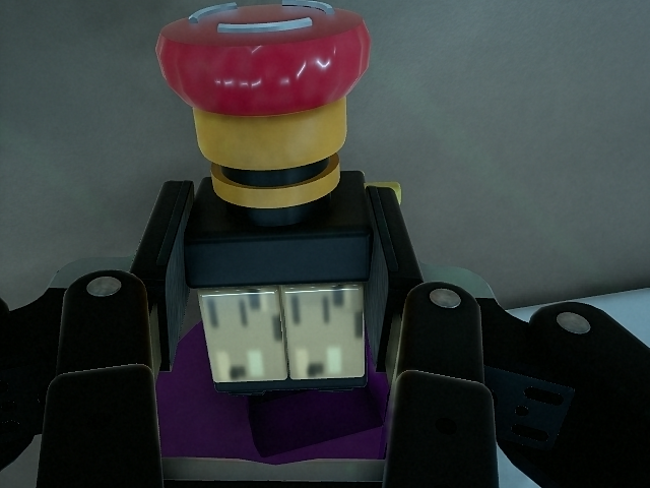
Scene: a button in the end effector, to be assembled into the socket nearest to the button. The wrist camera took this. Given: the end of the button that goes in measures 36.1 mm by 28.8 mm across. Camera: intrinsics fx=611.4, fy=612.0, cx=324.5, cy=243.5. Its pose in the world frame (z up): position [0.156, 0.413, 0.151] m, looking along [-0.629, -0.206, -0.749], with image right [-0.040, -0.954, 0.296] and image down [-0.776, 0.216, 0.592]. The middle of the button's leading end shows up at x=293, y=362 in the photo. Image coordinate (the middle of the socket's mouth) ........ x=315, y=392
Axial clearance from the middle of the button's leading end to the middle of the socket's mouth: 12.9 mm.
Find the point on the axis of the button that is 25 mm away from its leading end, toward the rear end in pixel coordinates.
x=285, y=280
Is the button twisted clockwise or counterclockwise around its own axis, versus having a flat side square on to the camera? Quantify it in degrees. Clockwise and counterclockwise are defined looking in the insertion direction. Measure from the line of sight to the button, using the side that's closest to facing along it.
5° clockwise
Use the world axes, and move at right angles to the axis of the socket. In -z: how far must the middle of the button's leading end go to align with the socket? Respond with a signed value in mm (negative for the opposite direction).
-1.0
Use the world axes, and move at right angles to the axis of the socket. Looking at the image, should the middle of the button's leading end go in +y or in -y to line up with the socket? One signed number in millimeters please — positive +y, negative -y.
-5.0
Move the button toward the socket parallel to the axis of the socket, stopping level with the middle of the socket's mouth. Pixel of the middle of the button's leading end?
x=296, y=394
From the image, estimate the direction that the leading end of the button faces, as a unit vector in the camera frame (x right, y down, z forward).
[0.04, 0.86, 0.51]
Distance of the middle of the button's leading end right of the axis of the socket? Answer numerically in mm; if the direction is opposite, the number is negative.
-5.1
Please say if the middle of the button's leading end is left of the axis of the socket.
Yes
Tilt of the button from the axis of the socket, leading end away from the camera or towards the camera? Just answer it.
Towards
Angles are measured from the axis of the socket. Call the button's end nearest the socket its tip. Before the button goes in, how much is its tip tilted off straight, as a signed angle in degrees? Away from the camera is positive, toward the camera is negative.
-9°
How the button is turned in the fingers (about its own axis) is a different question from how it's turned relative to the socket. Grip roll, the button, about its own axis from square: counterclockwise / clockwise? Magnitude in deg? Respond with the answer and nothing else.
3° clockwise
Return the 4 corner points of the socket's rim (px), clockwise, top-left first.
x=237, y=366, x=364, y=336, x=402, y=420, x=257, y=459
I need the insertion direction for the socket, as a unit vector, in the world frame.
[-1.00, 0.00, 0.00]
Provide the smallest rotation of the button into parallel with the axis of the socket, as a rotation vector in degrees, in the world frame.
[0, -8, 2]
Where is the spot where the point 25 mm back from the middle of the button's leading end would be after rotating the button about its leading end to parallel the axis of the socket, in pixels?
x=285, y=290
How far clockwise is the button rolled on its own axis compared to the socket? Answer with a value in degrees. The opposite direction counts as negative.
15
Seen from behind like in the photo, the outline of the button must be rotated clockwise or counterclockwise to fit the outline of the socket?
counterclockwise
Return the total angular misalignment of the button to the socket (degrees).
9
